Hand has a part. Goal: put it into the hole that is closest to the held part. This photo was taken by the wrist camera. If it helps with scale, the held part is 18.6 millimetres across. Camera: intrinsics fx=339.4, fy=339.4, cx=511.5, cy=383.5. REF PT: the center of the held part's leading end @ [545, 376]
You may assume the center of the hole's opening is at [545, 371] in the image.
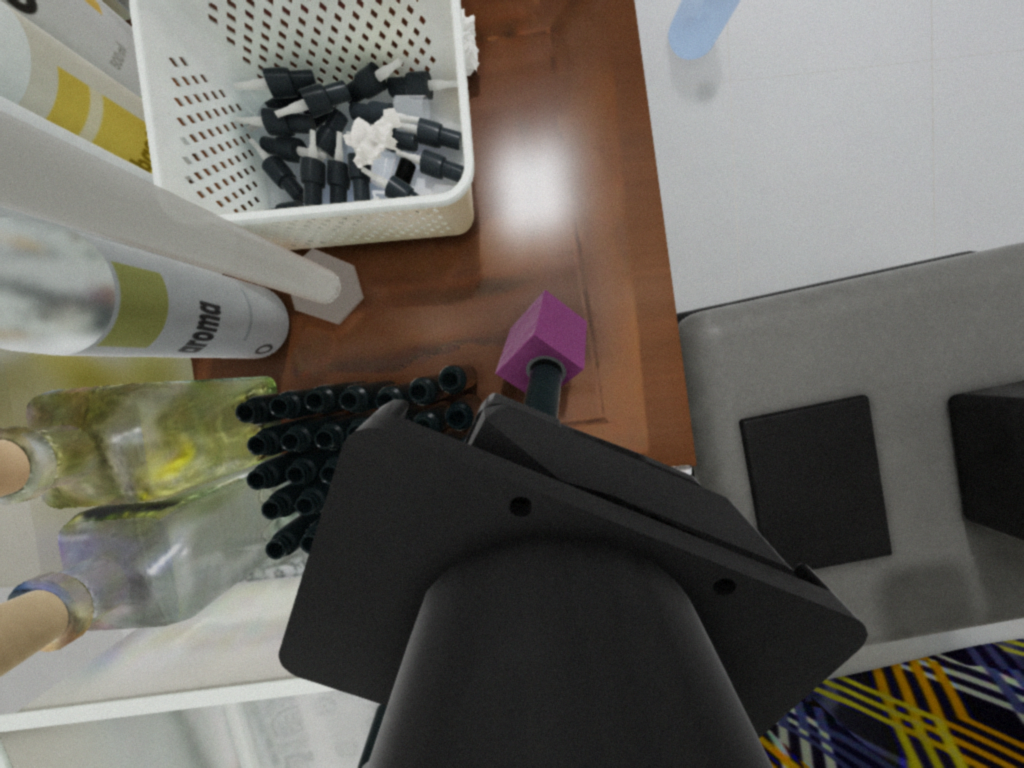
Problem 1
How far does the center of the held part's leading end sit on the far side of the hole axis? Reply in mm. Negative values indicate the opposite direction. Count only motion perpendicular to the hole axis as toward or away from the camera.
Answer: -0.6
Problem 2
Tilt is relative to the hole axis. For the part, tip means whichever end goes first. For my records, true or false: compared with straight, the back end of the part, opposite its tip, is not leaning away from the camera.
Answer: True
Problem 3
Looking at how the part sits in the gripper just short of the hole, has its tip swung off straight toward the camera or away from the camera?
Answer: Its tip has swung 5.2° away from the camera.
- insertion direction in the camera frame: [0.19, -0.68, 0.71]
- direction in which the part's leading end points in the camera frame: [0.18, -0.61, 0.77]
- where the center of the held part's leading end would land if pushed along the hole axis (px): [546, 371]
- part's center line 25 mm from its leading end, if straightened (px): [540, 407]
